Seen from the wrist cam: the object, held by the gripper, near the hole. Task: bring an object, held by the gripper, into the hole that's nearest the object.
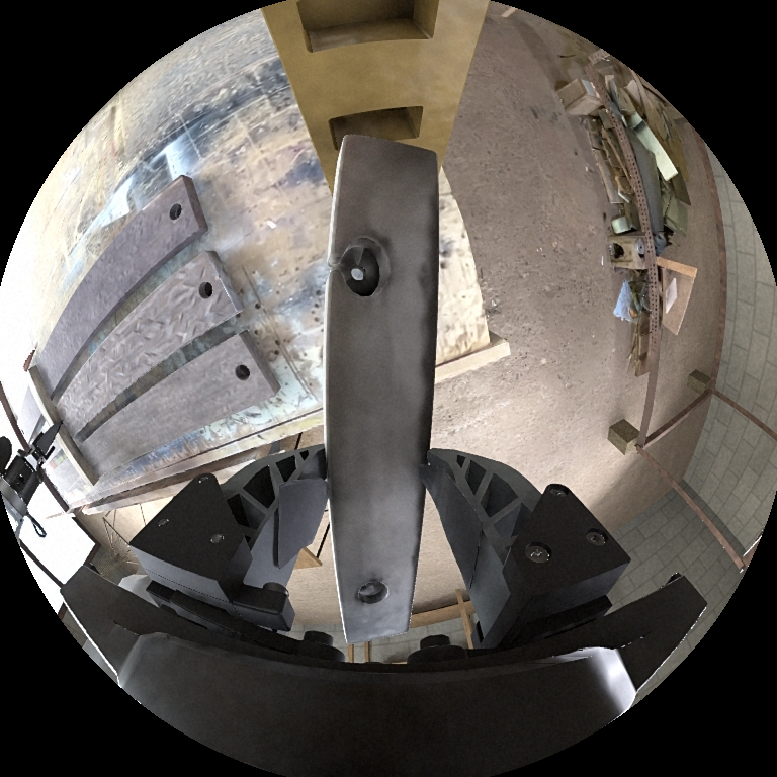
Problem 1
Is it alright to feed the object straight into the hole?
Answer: Not yet. Swing the object's tail end 14 degrees right, pivoting on its leading end. Twist it 16 degrees counterclockwise, as seen from its tail end. Then push it straight in.
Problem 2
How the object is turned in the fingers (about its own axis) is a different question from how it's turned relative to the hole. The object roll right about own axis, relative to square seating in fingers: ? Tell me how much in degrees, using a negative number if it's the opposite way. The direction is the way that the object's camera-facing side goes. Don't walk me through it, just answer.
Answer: 16
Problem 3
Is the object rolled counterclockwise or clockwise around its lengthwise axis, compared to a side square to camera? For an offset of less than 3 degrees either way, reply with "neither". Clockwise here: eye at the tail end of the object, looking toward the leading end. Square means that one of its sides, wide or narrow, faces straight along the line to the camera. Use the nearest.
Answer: clockwise
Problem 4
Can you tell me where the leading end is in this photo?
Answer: (385, 151)
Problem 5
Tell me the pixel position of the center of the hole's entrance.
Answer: (376, 127)
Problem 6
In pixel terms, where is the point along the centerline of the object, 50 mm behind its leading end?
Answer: (381, 247)
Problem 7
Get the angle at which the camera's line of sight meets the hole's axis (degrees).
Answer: 43 degrees
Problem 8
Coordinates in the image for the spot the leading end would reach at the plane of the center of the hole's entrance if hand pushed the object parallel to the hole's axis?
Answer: (376, 126)
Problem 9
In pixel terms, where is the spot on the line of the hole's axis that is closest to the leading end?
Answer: (384, 152)
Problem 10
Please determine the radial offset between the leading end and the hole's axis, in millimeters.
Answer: 0 mm
